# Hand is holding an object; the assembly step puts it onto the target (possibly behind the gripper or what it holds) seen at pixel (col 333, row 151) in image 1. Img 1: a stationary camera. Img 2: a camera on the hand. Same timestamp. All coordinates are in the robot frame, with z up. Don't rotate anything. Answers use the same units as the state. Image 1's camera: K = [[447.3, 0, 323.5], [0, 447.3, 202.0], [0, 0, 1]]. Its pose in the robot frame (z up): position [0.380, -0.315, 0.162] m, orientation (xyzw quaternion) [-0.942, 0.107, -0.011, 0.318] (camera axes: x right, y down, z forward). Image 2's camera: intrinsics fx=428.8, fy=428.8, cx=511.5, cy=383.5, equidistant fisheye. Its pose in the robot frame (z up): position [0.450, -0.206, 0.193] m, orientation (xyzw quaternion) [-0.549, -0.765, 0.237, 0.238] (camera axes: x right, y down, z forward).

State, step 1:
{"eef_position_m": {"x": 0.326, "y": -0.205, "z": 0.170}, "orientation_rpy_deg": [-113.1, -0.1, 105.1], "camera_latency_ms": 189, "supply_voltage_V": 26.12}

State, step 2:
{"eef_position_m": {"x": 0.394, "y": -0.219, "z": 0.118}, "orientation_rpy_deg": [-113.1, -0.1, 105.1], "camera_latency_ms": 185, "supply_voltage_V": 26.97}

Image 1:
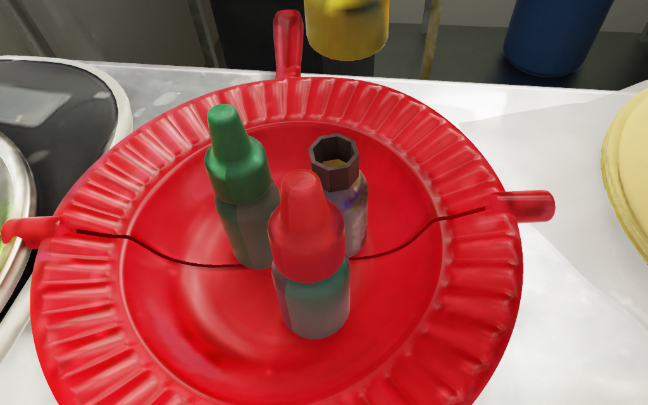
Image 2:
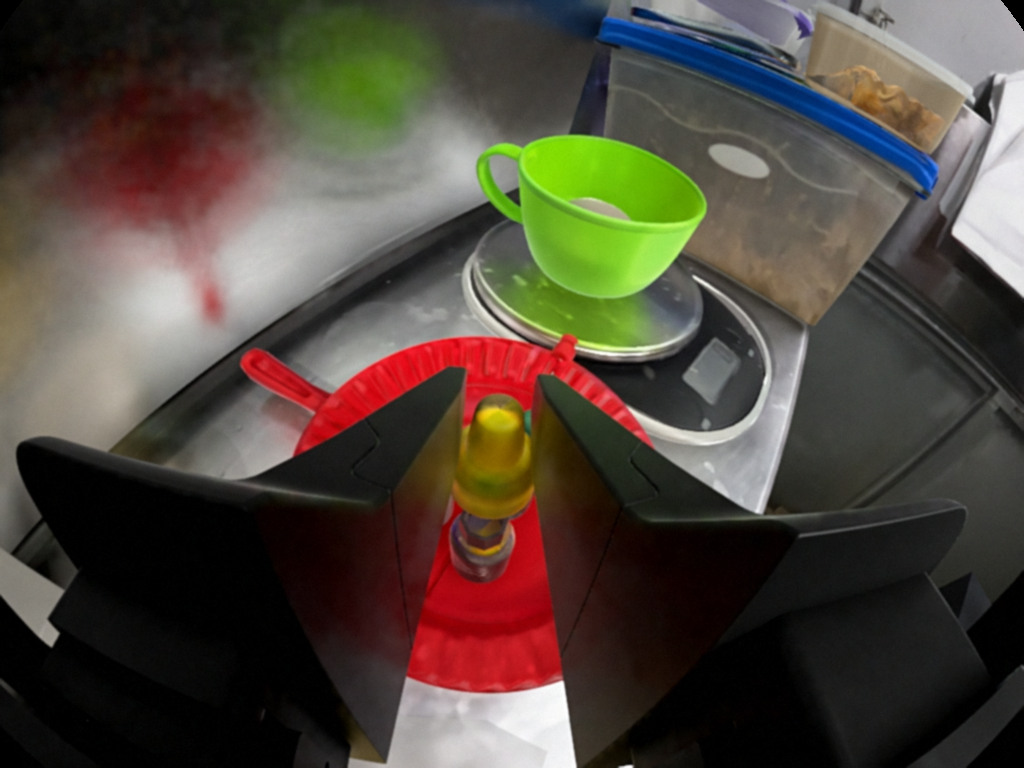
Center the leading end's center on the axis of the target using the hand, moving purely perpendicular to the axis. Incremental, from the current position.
{"x": -0.005, "y": -0.001, "z": 0.000}
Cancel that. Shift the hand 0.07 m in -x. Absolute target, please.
{"x": 0.324, "y": -0.219, "z": 0.118}
